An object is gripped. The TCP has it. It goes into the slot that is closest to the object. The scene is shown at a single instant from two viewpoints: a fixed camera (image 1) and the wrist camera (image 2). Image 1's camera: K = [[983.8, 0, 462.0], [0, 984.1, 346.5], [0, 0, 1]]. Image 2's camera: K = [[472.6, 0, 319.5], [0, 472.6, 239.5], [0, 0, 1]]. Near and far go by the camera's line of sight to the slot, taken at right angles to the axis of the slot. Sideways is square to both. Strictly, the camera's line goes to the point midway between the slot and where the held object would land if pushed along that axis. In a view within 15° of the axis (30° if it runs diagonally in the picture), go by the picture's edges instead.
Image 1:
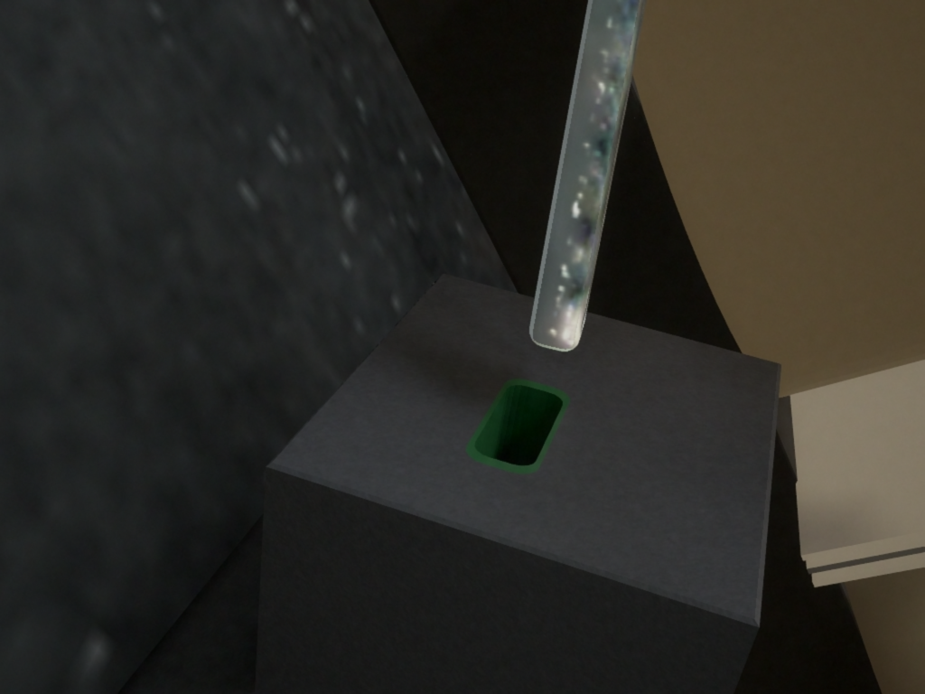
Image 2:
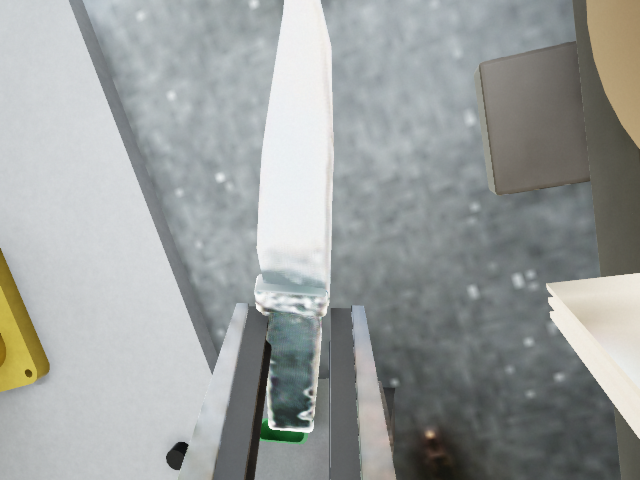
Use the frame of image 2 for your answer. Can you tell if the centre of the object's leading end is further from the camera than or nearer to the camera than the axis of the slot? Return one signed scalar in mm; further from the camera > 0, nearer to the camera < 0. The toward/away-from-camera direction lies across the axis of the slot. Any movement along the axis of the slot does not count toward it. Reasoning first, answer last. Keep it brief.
Image 2: leading end at (291, 424), slot at (282, 431)
Image 1: leading end at (556, 339), slot at (520, 422)
Let g be the gap along the axis, d the offset away from image 2's camera, and s the offset to the right in image 2
s ≈ 5.3 mm
In image 2 it looks -0.2 mm out along the axis: 0.48 g + 0.88 d - 0.02 s = -0.2
In image 1 it looks 14.7 mm out along the axis: 0.84 g - 0.29 d + 0.46 s = 14.7
Solving: g = 12.3 mm, d = -6.8 mm
=> -6.8
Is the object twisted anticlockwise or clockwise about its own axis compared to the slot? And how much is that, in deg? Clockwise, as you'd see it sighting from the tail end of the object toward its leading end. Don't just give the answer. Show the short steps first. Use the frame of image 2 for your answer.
Across its leading end, its midline runs from (269, 423) to (313, 426)
Matched to the slot, that would run from (270, 420) to (312, 429)
So it's rolled about 6° anticlockwise
=> 6° anticlockwise
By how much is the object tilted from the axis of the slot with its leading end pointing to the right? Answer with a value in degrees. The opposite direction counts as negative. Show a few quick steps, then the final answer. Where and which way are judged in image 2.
Leading end at (291, 424)
50 mm back along its center line: (291, 368)
If it were straight, that would be at (261, 371)
The difference has a component of 27.2 px to the right
At about 2.49 px/mm, that's 27.2 / 2.49 = 10.9 mm
Its tail end leans asin(10.9 / 50) = 13° that way, so its leading end points to the left
=> -13
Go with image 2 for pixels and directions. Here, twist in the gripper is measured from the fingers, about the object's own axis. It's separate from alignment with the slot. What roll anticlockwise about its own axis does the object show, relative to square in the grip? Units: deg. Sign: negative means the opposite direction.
-3
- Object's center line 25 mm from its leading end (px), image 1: (584, 188)
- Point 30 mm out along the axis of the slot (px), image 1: (553, 256)
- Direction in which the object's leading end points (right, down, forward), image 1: [-0.16, 0.96, 0.25]
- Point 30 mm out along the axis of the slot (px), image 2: (265, 403)
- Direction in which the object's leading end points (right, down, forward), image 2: [-0.04, 0.73, 0.68]
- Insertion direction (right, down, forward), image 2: [0.21, 0.71, 0.68]
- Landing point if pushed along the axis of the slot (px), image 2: (297, 435)
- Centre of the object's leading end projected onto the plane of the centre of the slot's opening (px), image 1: (543, 401)
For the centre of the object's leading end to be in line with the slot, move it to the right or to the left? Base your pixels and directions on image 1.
Left
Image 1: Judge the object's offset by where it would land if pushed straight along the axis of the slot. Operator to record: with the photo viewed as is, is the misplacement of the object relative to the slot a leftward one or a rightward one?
Rightward
